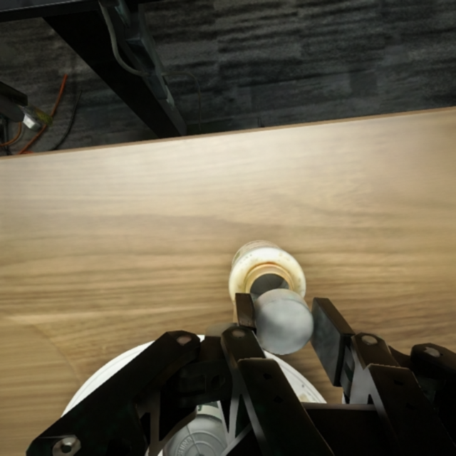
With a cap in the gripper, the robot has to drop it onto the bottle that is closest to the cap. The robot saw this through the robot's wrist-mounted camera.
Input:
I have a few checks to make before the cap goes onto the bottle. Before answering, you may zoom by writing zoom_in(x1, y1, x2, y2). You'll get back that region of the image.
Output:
zoom_in(210, 250, 350, 390)
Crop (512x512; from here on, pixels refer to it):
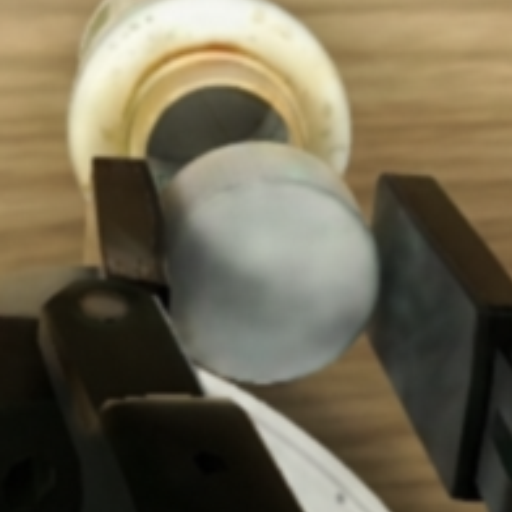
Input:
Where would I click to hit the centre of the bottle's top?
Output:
(221, 160)
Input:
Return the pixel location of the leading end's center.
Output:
(252, 242)
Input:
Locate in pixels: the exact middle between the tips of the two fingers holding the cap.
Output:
(251, 234)
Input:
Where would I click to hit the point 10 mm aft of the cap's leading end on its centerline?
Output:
(267, 280)
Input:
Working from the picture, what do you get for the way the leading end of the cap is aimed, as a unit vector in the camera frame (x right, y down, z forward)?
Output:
[-0.04, -0.20, 0.98]
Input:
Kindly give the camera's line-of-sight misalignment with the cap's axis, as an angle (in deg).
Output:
28
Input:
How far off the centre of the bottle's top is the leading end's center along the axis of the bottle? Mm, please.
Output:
Hard to tell when looking along the axis: about 0 to 12 mm. A look from the side would help.
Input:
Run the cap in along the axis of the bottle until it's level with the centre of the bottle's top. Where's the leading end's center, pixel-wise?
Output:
(246, 227)
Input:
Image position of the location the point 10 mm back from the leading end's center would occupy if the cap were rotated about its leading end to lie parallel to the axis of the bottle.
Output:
(261, 264)
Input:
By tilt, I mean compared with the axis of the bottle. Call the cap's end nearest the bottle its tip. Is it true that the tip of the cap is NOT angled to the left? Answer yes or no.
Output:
no
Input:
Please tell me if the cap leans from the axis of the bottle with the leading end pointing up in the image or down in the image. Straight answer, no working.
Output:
Up
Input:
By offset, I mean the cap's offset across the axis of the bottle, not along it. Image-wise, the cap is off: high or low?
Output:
Low
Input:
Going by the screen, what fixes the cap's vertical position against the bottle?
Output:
Bring it higher
